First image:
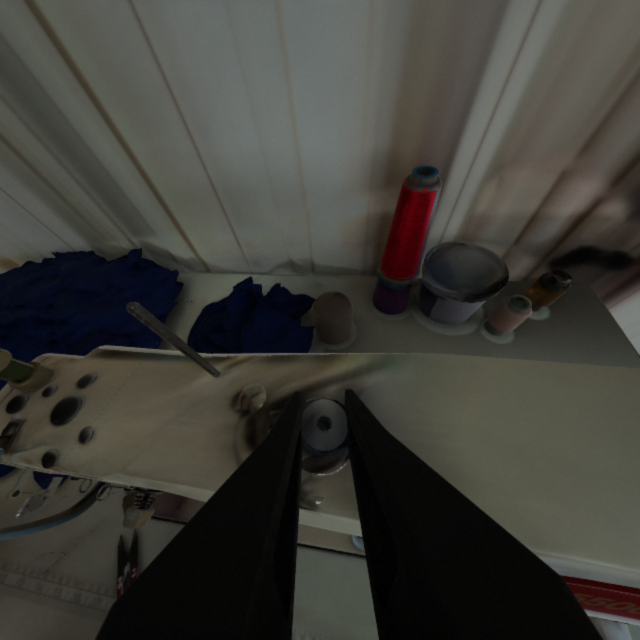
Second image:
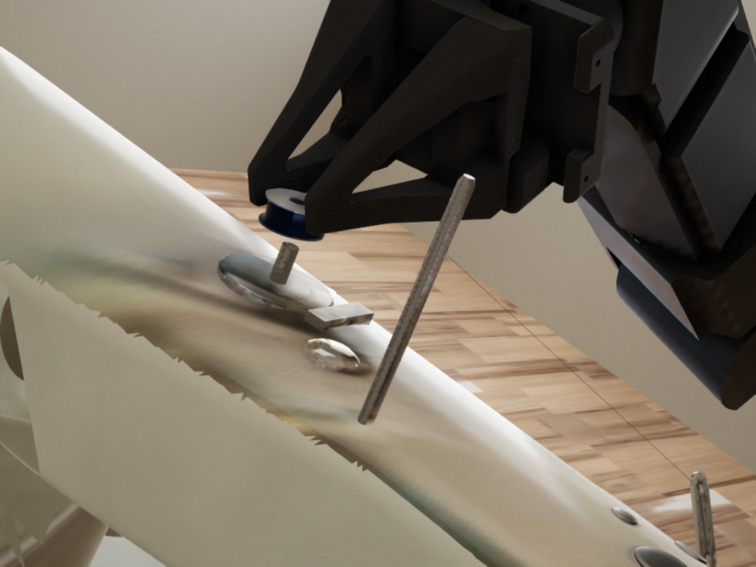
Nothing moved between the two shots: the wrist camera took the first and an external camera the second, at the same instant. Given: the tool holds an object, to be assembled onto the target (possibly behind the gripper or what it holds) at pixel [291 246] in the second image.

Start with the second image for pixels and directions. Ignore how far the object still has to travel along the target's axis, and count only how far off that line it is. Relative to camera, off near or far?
Far

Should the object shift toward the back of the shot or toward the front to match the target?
Toward the front

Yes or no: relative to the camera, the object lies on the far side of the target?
Yes

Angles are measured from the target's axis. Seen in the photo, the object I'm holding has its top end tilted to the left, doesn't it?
Yes

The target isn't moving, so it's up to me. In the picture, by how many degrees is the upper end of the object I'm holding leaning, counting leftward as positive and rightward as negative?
5°

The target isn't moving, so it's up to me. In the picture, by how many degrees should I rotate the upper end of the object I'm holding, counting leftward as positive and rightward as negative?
-5°

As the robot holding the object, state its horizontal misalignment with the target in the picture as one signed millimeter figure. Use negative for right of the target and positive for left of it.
+2.0 mm

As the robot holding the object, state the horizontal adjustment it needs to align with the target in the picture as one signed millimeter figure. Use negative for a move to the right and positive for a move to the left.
-2.0 mm
